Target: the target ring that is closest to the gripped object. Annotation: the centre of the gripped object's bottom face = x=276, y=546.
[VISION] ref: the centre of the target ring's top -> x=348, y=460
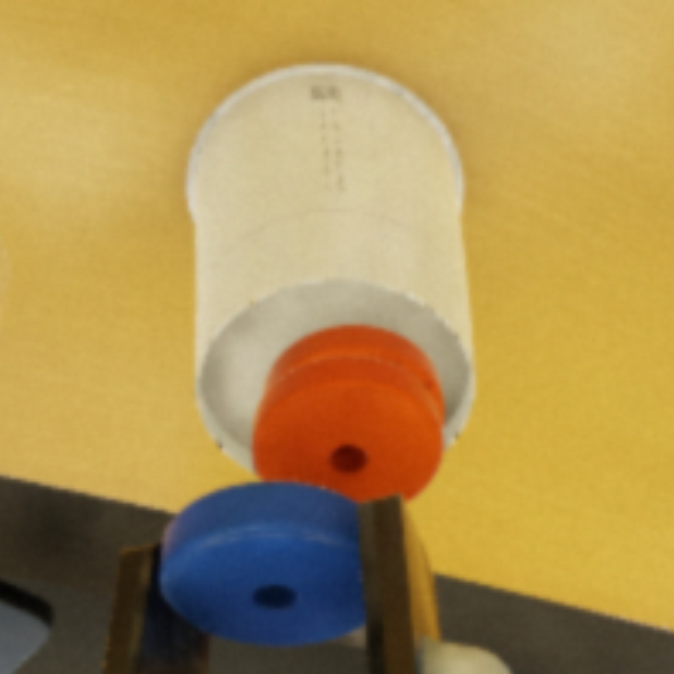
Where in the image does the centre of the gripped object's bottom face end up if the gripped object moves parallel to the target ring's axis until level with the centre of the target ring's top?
x=280, y=442
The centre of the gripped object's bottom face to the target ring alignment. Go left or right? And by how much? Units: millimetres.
12.9 mm right
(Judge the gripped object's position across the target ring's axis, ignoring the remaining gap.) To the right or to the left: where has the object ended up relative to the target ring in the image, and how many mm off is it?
To the left, 12.9 mm
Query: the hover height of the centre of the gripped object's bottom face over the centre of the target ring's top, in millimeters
25.1
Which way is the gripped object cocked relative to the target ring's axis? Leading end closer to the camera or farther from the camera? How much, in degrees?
4.9° closer
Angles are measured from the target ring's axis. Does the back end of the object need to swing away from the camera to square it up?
No
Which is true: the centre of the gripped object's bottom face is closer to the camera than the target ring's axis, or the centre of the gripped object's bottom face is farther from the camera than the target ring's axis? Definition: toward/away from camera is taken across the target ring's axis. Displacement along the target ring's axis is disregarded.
Closer
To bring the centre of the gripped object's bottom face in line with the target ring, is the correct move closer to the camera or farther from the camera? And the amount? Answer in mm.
4.9 mm farther
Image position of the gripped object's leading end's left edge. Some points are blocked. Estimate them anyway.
x=166, y=547
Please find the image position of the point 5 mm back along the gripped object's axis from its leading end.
x=275, y=572
